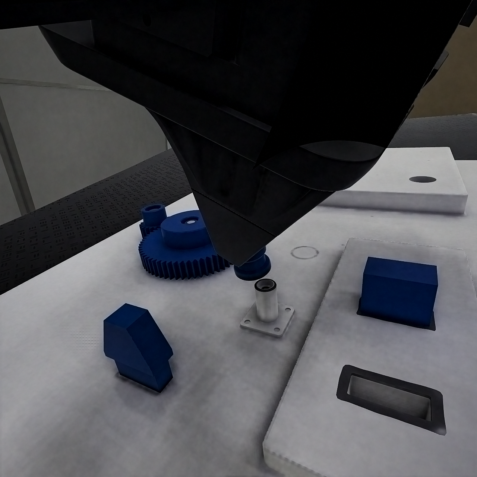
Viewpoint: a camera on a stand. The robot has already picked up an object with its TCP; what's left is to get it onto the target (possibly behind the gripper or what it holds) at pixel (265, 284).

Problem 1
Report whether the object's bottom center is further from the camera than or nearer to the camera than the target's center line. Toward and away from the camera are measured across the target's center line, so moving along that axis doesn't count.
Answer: further
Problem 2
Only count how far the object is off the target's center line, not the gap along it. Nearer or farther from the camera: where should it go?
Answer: nearer
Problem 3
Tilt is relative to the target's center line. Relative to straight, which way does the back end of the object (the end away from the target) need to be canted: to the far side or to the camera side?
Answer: Far side
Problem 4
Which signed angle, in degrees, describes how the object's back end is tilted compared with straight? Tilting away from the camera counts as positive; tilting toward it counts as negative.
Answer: -7°
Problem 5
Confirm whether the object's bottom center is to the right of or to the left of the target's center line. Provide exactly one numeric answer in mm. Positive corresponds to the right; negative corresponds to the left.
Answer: -4.2
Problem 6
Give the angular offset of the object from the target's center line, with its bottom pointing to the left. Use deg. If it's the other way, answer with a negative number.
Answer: -6
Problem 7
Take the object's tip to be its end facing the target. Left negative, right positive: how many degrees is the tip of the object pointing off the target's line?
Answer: 6°
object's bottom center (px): (253, 269)
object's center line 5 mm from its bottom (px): (250, 259)
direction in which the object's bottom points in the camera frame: [0.21, 0.82, 0.53]
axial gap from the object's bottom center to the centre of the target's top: 2.7 mm
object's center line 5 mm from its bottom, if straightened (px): (251, 258)
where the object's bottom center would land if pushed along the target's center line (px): (253, 274)
